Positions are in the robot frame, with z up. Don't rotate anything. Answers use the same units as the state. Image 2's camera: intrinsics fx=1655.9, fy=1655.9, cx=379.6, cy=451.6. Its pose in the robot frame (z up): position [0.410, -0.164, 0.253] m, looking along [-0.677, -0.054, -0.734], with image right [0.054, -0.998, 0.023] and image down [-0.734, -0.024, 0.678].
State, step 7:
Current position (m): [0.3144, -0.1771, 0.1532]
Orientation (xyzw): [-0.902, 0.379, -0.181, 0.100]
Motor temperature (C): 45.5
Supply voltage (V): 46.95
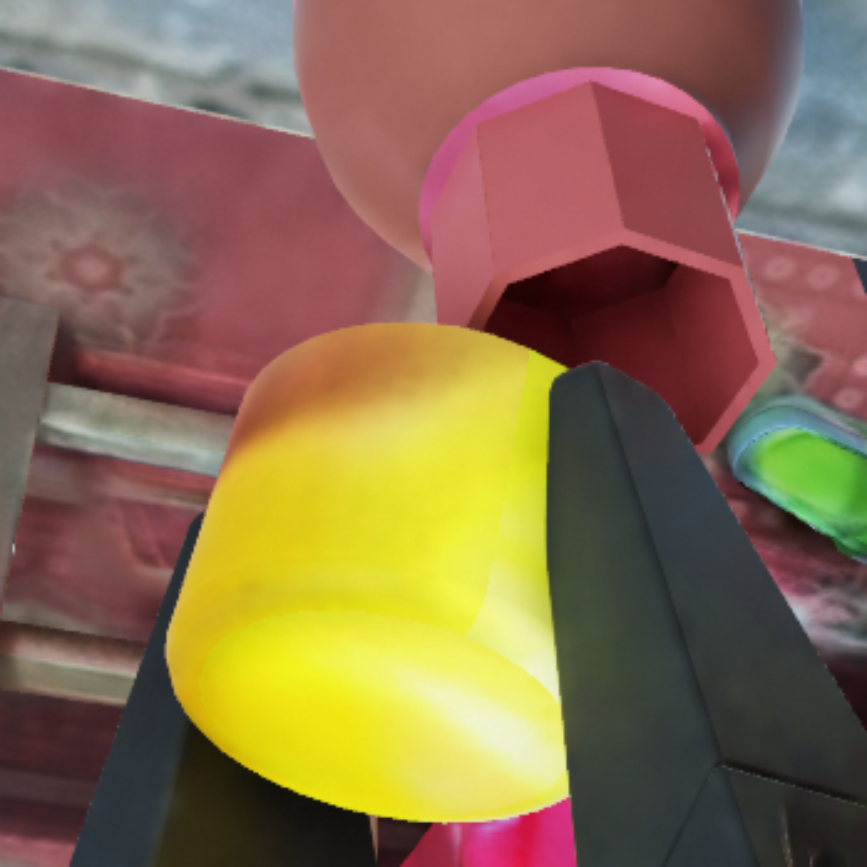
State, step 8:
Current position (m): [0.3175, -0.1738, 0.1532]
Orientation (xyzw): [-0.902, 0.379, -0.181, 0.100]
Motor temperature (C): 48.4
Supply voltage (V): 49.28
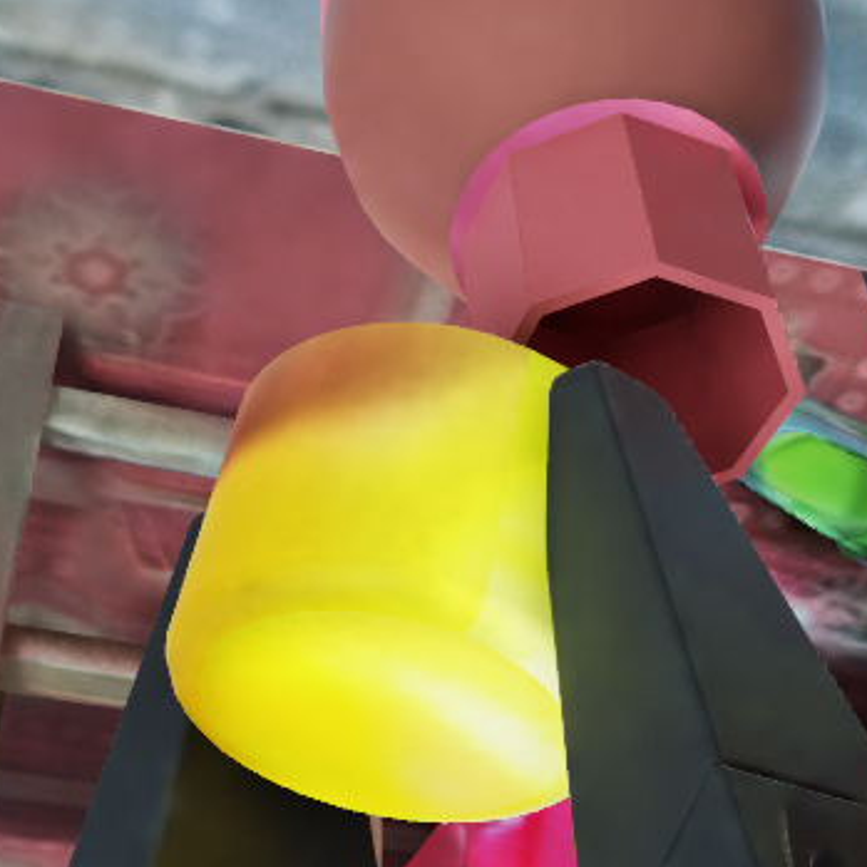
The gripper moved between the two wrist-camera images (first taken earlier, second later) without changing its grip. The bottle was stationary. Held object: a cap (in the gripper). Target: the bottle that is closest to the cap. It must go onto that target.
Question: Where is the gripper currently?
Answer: [0.3175, -0.1738, 0.1532]
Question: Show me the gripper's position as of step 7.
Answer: [0.3144, -0.1771, 0.1532]
